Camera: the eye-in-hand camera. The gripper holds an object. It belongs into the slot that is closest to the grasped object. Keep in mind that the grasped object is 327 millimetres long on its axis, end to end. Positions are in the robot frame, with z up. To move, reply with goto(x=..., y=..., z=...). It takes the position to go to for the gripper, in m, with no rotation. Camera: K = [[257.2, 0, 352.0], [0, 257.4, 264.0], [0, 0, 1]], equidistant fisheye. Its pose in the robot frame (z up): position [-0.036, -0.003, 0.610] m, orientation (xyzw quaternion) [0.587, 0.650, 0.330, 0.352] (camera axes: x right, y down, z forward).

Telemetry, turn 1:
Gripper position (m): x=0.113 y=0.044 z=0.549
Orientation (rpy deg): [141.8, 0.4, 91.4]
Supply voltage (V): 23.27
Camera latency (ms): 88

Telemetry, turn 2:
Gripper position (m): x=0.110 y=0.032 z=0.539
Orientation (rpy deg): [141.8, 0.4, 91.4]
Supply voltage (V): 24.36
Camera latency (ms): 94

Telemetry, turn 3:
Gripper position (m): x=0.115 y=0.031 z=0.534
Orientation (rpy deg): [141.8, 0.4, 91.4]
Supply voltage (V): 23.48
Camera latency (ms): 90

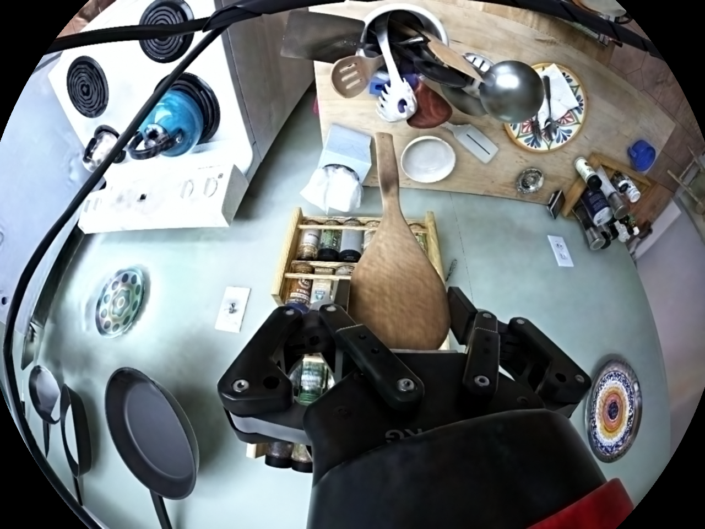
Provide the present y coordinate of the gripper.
0.031 m
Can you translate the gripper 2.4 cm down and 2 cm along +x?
goto(x=0.135, y=0.031, z=0.510)
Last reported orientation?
[141.8, 0.4, 91.4]
